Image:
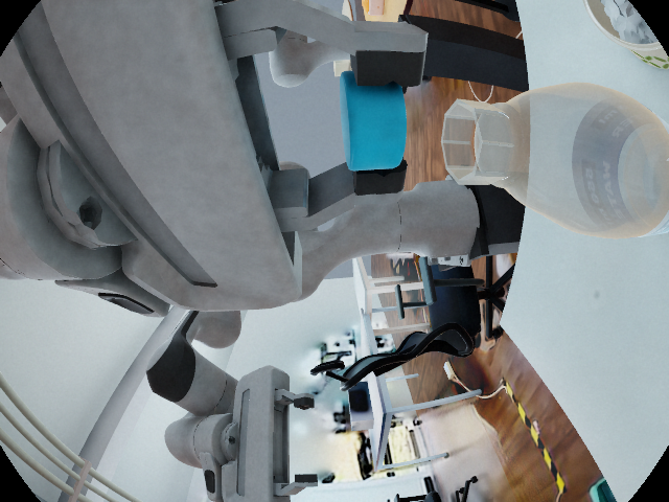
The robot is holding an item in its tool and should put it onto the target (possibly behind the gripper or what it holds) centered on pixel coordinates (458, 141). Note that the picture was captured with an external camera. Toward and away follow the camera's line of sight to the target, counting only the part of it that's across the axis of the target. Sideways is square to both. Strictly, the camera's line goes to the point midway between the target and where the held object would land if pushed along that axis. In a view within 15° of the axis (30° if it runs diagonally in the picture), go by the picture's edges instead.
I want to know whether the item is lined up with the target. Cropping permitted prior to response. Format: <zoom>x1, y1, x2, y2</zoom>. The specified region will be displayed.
<zoom>300, 50, 510, 260</zoom>
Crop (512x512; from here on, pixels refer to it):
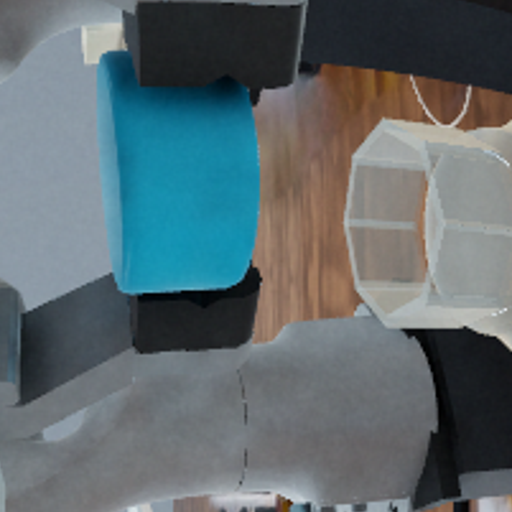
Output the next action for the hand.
Shift the item 6.1 mm down in the image and 9.9 mm towards the camera. Then slide it straight on.
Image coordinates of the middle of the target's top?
[387, 222]
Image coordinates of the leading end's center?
[226, 168]
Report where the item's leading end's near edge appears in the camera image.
[263, 163]
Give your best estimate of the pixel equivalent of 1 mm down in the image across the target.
8.2
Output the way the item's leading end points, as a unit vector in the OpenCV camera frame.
[1.00, -0.09, 0.00]
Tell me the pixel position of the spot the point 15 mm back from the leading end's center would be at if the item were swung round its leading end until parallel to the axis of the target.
[107, 170]
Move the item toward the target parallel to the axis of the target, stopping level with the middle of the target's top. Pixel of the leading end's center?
[352, 172]
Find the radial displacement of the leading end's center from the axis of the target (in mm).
11.7 mm
